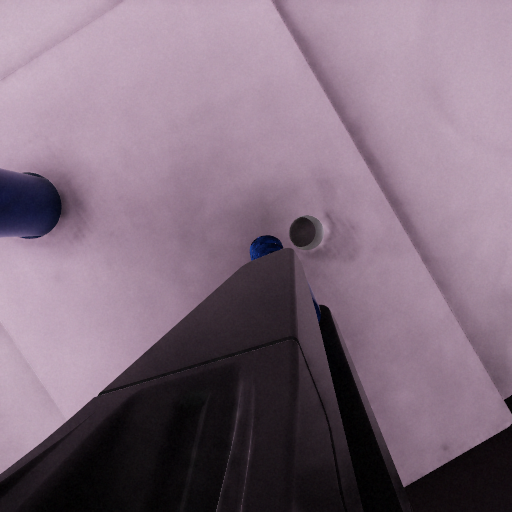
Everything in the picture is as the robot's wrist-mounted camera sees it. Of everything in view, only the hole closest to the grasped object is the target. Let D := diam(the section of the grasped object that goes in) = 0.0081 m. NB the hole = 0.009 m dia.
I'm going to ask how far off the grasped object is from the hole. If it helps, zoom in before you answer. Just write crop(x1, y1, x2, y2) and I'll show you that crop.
crop(160, 120, 380, 340)
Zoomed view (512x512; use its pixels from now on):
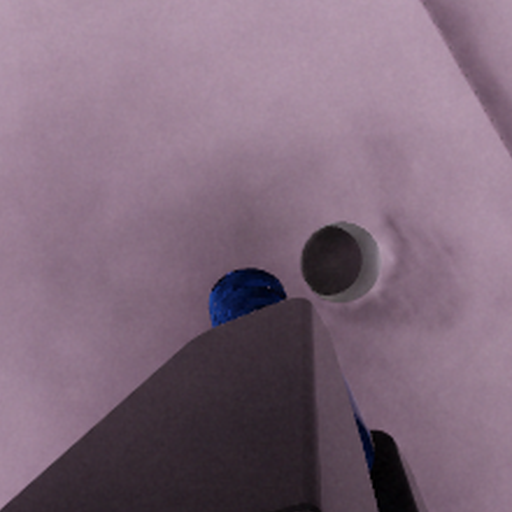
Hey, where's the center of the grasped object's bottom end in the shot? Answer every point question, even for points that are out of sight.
[246, 300]
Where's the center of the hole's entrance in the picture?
[341, 262]
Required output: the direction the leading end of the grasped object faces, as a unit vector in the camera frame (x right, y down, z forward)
[-0.12, -0.48, 0.87]
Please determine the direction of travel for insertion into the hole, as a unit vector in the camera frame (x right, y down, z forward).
[-0.01, -0.08, 1.00]
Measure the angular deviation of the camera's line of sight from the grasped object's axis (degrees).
29°
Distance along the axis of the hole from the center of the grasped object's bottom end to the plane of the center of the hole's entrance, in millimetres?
Unclear from nearly end-on: roughly 4 to 16 mm. A look from the side would settle it.
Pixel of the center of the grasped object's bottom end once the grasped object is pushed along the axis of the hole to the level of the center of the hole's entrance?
[243, 295]
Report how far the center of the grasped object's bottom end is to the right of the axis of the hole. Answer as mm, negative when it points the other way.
-11
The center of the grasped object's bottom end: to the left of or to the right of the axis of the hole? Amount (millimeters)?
left, 11 mm
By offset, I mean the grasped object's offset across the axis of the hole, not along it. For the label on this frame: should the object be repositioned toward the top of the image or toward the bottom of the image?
Top
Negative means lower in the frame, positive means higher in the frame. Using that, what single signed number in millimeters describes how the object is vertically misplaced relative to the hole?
-4 mm
